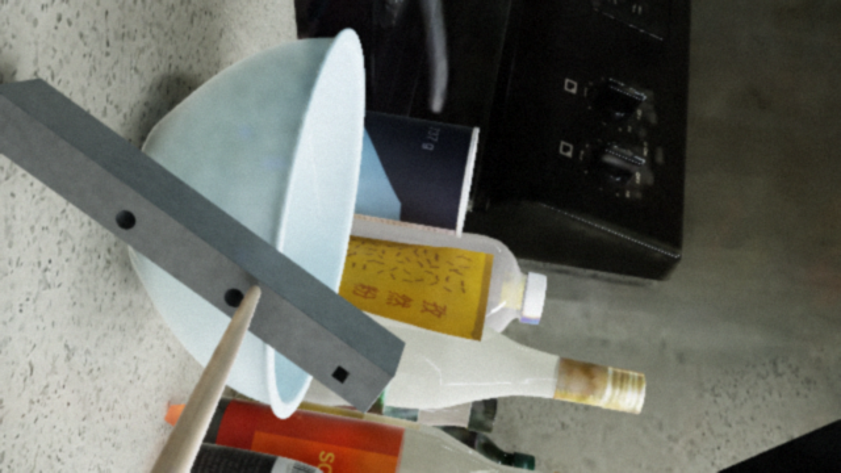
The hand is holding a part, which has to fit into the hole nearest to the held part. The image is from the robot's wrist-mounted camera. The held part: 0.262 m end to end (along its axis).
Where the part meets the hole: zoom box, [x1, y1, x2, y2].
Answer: [190, 220, 330, 360]
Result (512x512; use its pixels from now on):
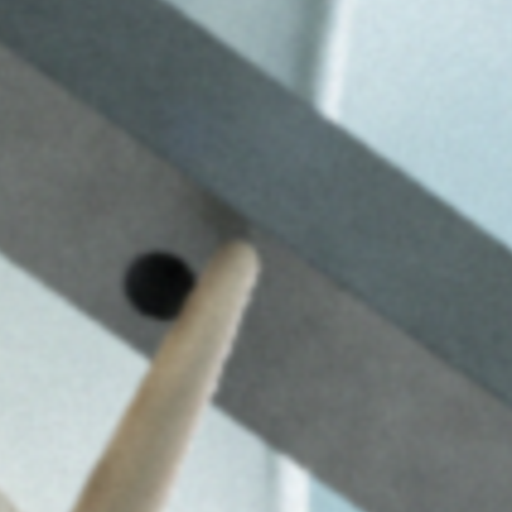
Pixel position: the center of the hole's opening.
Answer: [160, 286]
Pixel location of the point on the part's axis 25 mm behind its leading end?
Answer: [194, 352]
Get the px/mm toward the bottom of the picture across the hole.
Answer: 11.4
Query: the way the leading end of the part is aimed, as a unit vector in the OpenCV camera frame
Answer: [-0.04, -0.24, 0.97]
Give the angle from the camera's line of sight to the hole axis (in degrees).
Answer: 25 deg
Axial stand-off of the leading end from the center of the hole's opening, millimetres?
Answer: 2.0 mm
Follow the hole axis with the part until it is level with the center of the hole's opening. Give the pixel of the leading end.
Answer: [245, 248]
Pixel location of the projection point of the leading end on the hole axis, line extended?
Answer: [153, 293]
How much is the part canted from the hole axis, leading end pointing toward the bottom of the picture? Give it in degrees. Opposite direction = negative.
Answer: 0
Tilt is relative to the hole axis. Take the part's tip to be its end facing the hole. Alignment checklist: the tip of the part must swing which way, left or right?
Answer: right
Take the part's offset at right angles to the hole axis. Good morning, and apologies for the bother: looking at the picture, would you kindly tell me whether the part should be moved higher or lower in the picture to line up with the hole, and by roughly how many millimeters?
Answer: Lower, by 3.5 mm
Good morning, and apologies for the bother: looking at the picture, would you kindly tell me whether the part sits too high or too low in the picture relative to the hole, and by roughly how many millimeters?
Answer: Too high, by 3.5 mm
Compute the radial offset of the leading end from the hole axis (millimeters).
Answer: 8.1 mm
